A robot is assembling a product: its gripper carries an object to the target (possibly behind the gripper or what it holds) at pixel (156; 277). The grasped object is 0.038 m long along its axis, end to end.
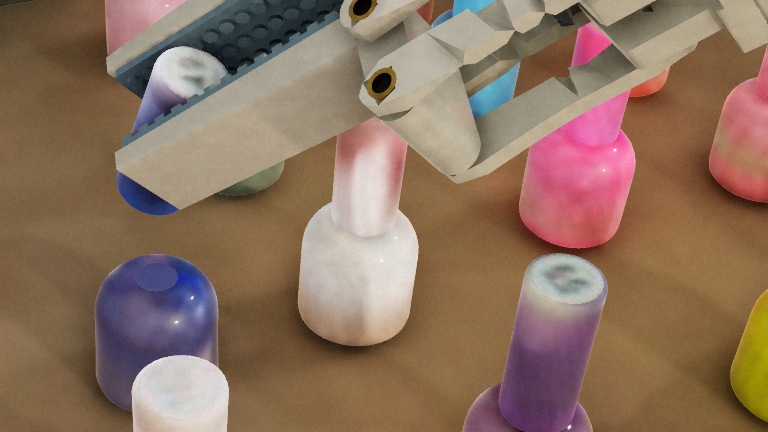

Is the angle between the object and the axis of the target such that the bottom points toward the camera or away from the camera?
away
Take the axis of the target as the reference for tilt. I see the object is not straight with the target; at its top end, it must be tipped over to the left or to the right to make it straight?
It must be tipped to the left.
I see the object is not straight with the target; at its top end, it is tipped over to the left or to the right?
It is tipped to the right.
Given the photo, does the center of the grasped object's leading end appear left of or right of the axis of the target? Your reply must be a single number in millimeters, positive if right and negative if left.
-1
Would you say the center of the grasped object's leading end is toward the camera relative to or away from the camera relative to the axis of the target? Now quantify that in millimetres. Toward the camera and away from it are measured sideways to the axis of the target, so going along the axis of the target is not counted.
2 mm away
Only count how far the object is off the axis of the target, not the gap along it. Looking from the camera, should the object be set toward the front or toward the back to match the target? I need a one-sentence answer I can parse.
It should be set toward the front.
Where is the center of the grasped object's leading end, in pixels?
(152, 187)
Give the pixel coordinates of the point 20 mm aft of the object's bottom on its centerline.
(174, 130)
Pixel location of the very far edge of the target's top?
(156, 251)
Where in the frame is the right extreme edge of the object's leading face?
(189, 192)
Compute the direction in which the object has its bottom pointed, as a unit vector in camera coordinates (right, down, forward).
[-0.35, 0.59, 0.72]
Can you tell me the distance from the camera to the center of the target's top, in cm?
31.9 cm
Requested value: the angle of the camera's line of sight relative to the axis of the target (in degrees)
48.3
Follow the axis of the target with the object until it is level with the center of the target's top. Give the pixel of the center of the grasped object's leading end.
(153, 272)
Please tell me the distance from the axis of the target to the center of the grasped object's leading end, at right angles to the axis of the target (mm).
2
